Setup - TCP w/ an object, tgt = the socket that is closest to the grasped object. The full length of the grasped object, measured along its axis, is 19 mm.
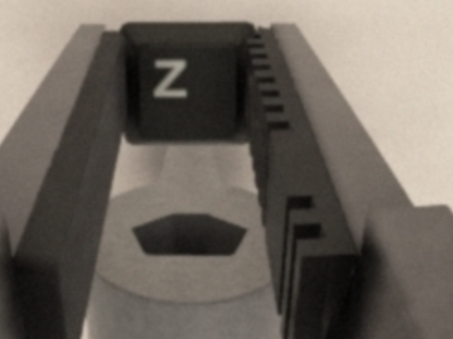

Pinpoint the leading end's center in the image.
(188, 149)
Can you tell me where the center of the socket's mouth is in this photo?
(189, 233)
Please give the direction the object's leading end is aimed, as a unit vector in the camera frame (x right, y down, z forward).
[0.01, 0.96, 0.29]
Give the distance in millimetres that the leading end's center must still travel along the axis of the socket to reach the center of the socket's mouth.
18.9 mm
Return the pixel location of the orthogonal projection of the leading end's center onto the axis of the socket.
(190, 129)
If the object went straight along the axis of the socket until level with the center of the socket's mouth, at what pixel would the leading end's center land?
(187, 257)
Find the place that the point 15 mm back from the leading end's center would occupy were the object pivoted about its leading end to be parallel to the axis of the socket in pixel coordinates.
(189, 49)
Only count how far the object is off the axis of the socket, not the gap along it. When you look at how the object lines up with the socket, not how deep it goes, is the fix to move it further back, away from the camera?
Yes
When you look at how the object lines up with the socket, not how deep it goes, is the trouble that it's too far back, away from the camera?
No
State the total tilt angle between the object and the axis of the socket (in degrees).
1°
